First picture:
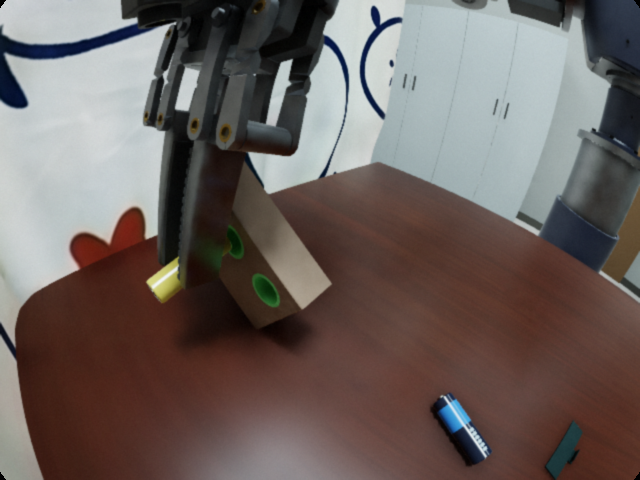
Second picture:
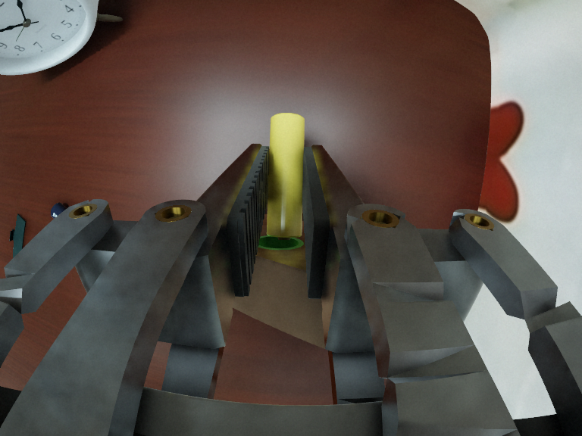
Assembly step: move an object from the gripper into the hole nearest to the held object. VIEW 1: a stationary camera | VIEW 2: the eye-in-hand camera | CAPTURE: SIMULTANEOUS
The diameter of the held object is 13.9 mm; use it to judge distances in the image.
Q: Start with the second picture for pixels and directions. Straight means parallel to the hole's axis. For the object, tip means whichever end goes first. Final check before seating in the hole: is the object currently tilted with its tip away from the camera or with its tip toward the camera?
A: It is tilted with its tip 11° toward the camera.
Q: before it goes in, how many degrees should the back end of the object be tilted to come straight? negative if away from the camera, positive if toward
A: +11°
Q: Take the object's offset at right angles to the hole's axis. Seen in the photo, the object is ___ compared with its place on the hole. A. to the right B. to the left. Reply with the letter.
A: A
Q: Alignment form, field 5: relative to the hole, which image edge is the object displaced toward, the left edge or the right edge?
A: Right edge
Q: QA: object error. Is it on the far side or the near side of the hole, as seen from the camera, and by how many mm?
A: Near side, 2.1 mm
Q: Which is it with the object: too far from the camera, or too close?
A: Too close to the camera, 2.1 mm.
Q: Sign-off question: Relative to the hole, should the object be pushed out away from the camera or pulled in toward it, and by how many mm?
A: Out away from the camera, 2.1 mm
